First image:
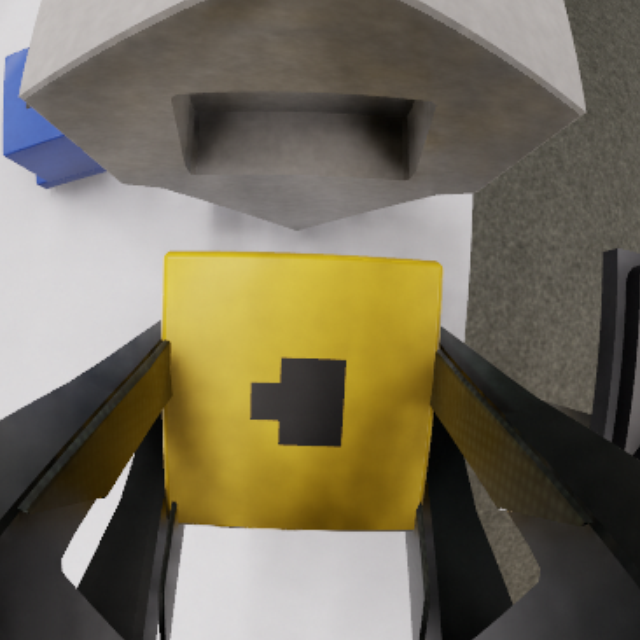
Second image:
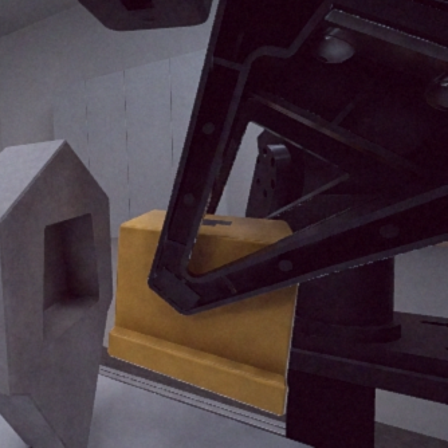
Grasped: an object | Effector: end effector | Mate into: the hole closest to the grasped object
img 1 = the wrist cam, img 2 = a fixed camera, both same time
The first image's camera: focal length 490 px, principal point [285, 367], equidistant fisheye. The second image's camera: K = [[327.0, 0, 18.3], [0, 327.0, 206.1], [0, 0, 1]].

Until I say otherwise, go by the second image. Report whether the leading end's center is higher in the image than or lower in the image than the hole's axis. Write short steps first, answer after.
Leading end at [134, 271], hole at [73, 270]
Gap along the axis ≈ 25.7 mm
Pushed straight in, it lands at [73, 264]
Its miss has a component of 5.5 px up in the image
Scale that way ≈ 2.34 px/mm
Offset = 5.5 / 2.34 = 2.4 mm
Answer: higher

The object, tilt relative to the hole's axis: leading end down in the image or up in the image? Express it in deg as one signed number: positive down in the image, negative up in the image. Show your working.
Leading end at [134, 271]
30 mm back along its center line: [225, 288]
If it were straight, that would be at [225, 280]
The difference has a component of 8.2 px down in the image
At about 3.04 px/mm, that's 8.2 / 3.04 = 2.7 mm
Its back end leans asin(2.7 / 30) = 5° that way, so its leading end points up in the image
Answer: -5

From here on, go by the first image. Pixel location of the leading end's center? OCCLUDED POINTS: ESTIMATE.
[301, 260]

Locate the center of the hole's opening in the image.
[301, 141]

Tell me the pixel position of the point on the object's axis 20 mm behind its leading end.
[298, 361]

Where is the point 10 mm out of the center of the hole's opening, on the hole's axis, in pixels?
[301, 186]

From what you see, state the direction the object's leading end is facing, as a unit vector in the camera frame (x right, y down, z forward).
[0.03, -0.99, -0.16]

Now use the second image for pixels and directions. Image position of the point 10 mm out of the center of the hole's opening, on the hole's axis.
[95, 272]

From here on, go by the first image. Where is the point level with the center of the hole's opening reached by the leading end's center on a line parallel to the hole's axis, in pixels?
[304, 137]
